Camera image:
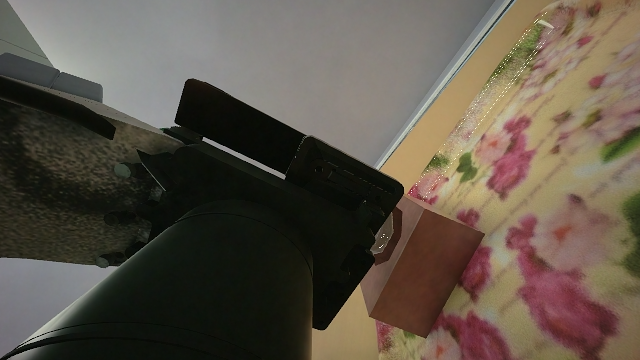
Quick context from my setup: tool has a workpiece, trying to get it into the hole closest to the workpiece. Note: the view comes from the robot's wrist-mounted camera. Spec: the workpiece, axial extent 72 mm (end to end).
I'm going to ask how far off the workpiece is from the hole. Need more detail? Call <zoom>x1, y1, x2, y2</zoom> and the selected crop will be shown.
<zoom>330, 190, 440, 300</zoom>
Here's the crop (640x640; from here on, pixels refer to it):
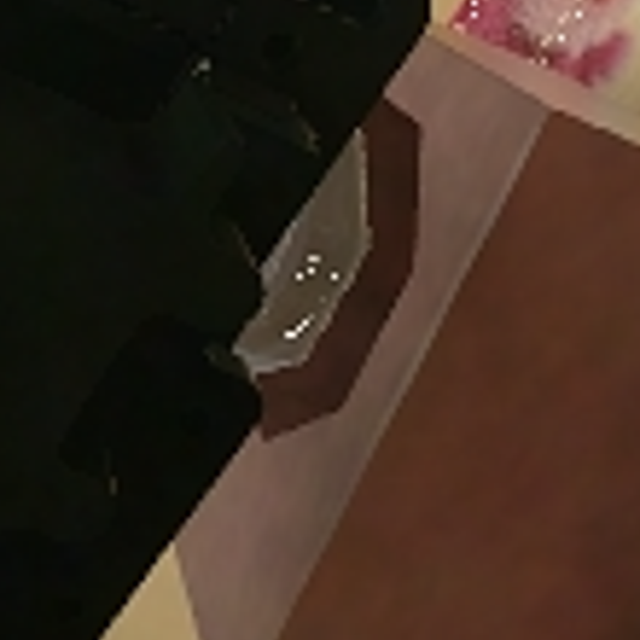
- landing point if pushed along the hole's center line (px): [299, 245]
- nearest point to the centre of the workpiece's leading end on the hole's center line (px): [280, 241]
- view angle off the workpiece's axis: 53 deg
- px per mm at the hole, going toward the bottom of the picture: 6.6
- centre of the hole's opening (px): [318, 256]
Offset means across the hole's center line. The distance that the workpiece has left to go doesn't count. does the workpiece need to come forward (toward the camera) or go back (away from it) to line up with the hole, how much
forward, 8.0 mm
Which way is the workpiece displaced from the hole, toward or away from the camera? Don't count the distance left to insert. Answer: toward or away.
away
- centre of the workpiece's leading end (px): [263, 230]
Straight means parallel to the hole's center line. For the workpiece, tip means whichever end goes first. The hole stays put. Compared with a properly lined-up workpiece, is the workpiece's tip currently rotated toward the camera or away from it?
The tip is rotated 16° away from the camera.
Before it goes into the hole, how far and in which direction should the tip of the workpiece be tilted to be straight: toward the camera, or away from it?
16° toward the camera
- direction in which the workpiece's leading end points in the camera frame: [0.87, 0.38, 0.33]
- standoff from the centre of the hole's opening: 6.4 mm
